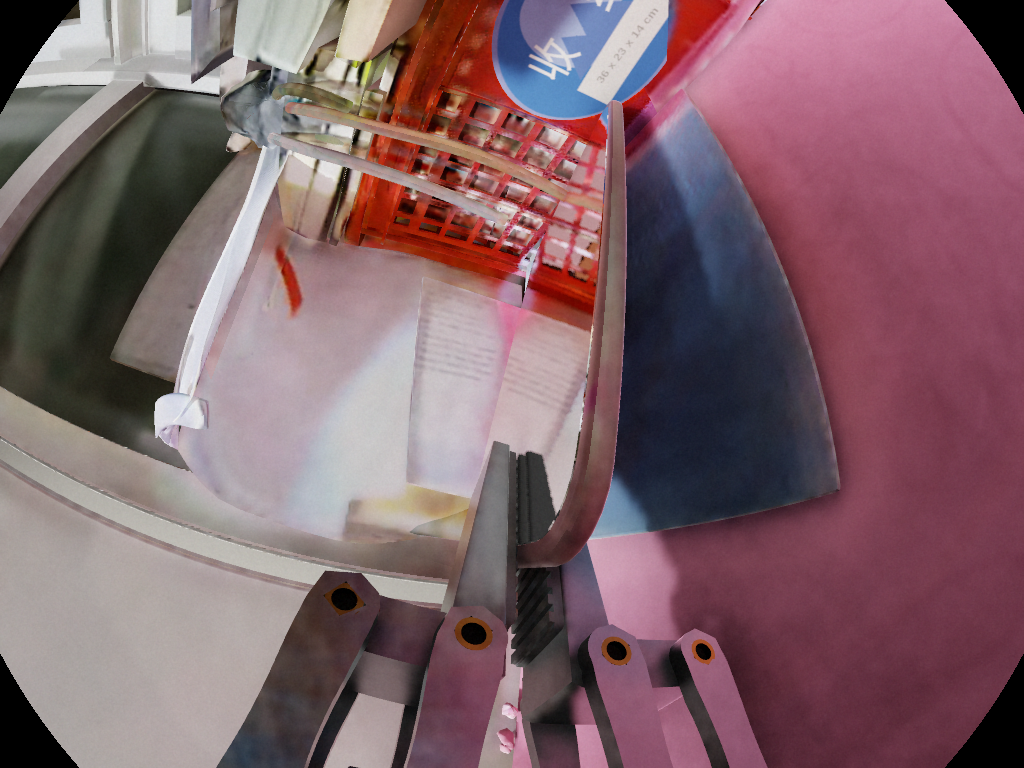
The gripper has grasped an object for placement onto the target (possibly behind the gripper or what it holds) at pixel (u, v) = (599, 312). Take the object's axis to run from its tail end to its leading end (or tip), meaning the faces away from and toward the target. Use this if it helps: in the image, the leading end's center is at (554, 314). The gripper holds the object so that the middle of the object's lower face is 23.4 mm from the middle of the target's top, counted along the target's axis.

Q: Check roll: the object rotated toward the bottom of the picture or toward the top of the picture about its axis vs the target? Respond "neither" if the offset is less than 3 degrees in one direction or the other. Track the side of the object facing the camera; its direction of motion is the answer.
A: neither
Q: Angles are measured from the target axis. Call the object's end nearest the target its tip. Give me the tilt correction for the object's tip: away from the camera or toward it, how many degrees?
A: Away from the camera, 13°
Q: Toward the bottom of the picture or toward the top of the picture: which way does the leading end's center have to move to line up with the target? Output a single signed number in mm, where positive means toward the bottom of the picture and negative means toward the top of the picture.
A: -7.6
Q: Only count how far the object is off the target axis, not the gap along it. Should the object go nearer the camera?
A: No
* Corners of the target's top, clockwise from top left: (680, 84), (839, 494), (502, 544), (525, 266)
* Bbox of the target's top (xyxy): [502, 84, 839, 544]
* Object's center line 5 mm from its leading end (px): (542, 310)
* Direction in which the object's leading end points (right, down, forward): [0.94, 0.30, 0.14]
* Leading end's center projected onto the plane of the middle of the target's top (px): (602, 333)
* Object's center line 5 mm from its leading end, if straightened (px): (543, 310)
